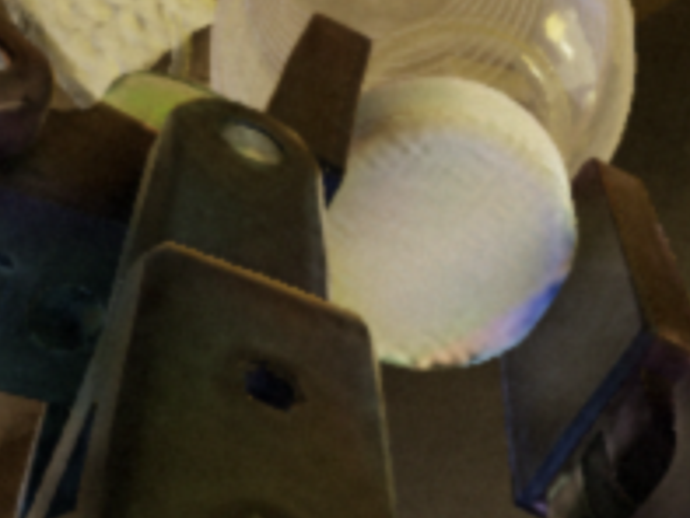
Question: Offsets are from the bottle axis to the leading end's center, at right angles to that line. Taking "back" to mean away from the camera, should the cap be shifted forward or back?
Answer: back
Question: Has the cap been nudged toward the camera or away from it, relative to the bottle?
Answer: Toward it
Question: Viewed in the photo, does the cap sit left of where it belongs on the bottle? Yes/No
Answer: Yes
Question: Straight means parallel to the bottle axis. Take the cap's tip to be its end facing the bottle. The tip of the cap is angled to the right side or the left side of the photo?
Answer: It is angled to the right side.
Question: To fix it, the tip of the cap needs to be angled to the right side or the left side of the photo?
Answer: It needs to be angled to the left side.
